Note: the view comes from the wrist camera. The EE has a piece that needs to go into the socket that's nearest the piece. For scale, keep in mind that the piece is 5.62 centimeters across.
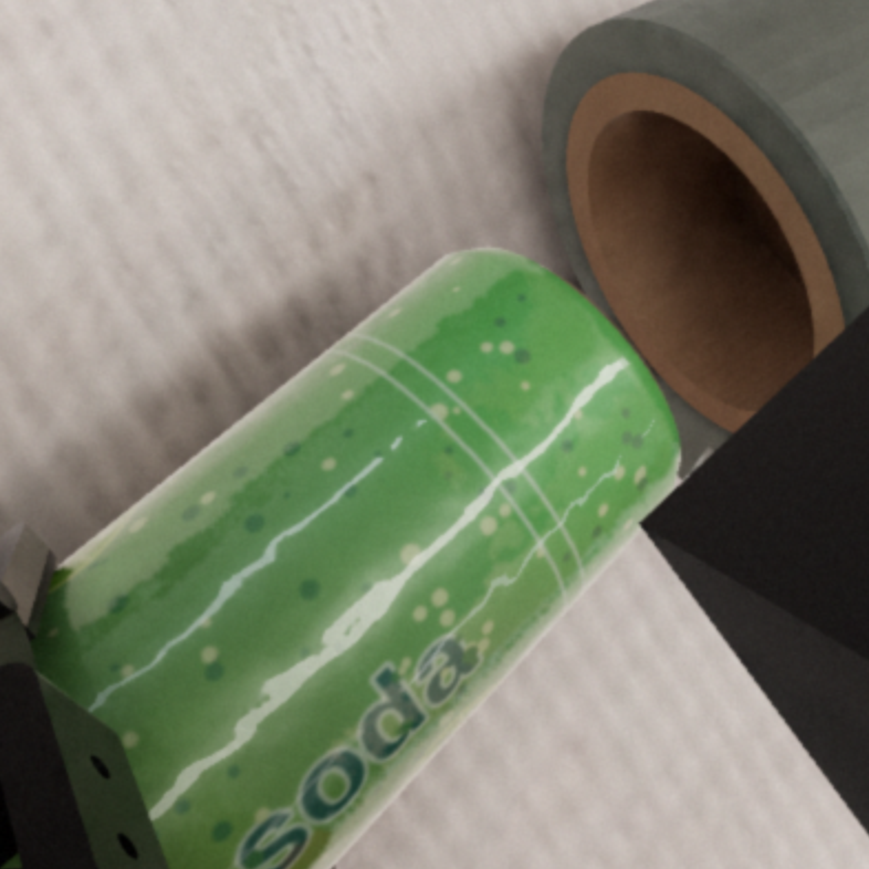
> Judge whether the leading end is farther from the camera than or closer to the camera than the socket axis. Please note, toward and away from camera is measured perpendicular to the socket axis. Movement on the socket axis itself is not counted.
Farther
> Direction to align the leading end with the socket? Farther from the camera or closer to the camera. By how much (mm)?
4.8 mm closer
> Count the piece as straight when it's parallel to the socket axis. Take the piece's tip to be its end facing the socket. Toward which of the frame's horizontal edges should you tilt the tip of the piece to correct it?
Toward the bottom edge
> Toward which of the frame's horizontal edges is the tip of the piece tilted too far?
Toward the top edge
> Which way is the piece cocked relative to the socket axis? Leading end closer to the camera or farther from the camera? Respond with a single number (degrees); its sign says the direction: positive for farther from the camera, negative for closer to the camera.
0.8
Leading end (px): (572, 360)
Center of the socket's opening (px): (689, 265)
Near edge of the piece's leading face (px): (628, 328)
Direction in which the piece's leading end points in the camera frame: [0.67, -0.58, 0.47]
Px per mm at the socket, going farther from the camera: 2.8
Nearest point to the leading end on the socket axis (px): (570, 334)
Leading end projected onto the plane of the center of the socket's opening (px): (689, 291)
